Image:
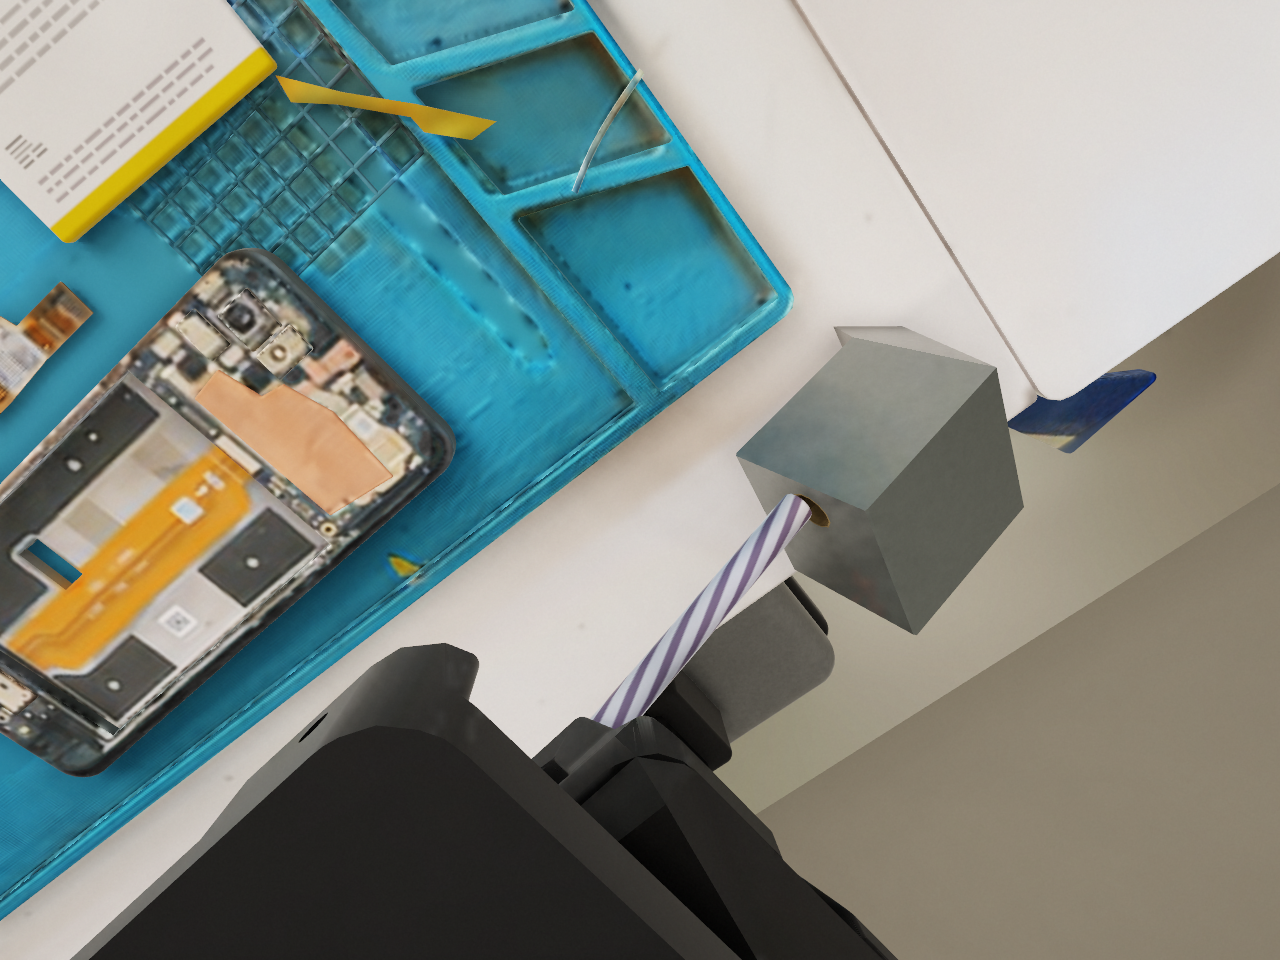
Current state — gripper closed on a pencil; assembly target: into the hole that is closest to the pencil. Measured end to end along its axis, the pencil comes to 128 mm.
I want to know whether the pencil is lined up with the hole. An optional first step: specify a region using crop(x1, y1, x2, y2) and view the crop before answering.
crop(720, 420, 870, 570)
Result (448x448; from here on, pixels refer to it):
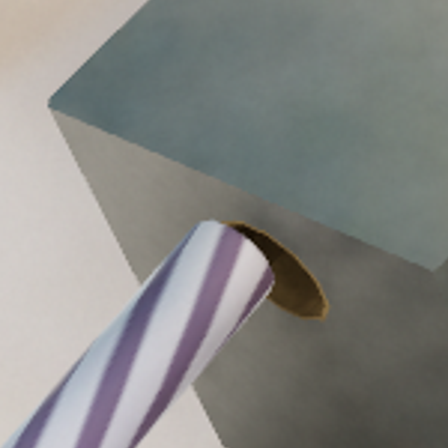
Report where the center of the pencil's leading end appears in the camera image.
(236, 253)
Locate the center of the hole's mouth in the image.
(272, 271)
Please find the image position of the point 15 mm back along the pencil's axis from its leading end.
(115, 393)
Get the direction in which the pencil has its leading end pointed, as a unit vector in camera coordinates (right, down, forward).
[0.66, -0.68, 0.31]
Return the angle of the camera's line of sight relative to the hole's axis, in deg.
68.1°
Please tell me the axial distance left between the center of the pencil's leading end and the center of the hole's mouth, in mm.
2.2 mm
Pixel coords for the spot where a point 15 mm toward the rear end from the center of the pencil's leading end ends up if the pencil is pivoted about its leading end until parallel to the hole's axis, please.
(106, 390)
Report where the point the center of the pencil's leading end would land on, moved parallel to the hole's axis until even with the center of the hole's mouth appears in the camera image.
(255, 233)
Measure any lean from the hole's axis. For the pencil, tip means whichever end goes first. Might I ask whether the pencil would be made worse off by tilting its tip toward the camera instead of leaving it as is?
No
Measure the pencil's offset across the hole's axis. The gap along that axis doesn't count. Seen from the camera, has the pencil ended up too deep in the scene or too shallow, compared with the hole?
Too shallow
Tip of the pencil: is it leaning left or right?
Left.
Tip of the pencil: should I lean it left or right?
Right.
